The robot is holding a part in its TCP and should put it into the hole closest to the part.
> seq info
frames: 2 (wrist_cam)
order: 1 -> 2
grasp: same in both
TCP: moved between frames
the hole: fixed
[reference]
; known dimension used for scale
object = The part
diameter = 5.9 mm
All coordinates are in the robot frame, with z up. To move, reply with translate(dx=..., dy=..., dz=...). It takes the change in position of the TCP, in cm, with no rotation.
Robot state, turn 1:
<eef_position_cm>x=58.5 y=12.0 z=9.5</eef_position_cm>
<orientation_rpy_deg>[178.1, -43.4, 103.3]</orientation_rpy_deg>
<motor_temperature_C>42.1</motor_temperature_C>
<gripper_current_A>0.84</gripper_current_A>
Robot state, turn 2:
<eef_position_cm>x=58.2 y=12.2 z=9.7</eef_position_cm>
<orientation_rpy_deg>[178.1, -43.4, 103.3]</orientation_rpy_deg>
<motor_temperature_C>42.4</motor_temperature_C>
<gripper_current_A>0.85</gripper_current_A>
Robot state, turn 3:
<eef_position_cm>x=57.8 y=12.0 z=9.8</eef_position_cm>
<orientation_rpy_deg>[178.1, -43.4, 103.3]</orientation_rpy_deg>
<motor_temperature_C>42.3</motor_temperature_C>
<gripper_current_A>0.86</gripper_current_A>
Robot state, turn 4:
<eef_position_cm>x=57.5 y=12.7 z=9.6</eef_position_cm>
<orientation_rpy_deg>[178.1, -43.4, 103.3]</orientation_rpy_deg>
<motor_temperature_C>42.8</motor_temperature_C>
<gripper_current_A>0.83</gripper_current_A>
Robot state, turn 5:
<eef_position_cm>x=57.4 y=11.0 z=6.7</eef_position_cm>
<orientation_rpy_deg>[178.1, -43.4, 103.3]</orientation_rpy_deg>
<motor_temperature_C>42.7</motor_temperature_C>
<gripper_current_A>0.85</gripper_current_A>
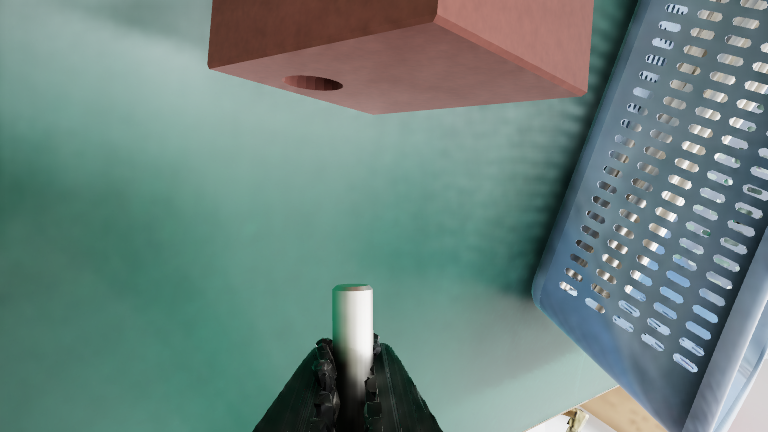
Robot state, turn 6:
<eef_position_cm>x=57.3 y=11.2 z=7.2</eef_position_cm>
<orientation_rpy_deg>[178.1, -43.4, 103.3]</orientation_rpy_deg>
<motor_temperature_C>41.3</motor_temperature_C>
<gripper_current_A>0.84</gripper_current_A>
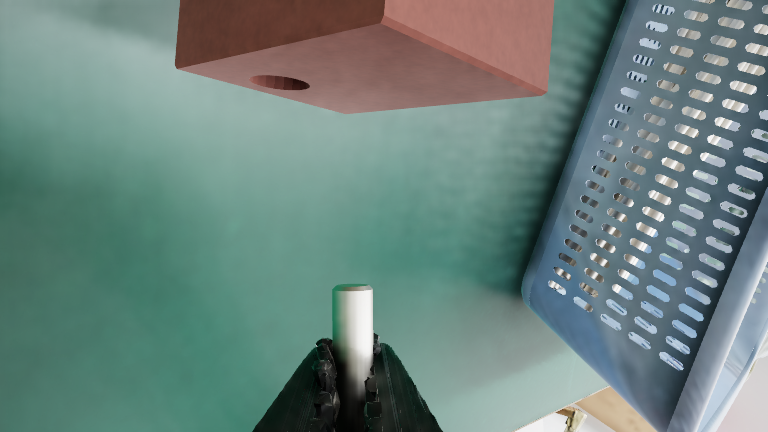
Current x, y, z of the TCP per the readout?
x=57.3 y=11.2 z=7.2
